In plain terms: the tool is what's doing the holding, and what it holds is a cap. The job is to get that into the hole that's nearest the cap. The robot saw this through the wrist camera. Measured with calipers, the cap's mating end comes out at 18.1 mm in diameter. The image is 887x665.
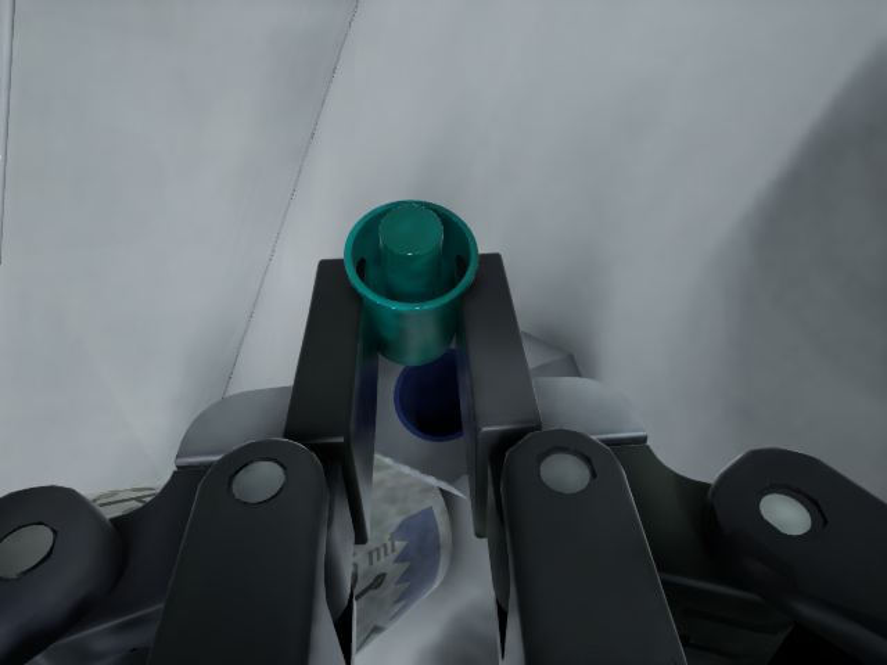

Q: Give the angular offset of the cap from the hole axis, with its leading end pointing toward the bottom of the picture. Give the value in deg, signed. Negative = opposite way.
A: 6
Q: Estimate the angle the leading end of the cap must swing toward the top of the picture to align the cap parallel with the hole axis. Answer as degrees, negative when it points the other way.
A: 6
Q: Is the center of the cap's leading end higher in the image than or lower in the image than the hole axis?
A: higher
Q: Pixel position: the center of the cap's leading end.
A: (411, 327)
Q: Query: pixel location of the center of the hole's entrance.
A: (440, 393)
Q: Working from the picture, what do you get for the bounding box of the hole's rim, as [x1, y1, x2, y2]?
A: [399, 352, 483, 436]
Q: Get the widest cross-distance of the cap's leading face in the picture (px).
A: 87
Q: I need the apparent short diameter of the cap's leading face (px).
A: 76
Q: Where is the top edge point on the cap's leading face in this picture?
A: (412, 290)
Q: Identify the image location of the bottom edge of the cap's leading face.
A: (411, 367)
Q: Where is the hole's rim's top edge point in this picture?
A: (441, 352)
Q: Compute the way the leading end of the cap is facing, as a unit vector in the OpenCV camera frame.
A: [-0.04, 0.47, 0.88]
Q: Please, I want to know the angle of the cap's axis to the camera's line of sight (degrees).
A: 28
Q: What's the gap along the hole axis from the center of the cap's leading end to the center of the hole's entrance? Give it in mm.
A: 29 mm
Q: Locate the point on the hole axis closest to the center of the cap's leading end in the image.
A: (409, 347)
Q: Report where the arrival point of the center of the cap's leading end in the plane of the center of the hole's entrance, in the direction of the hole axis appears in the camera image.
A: (442, 377)
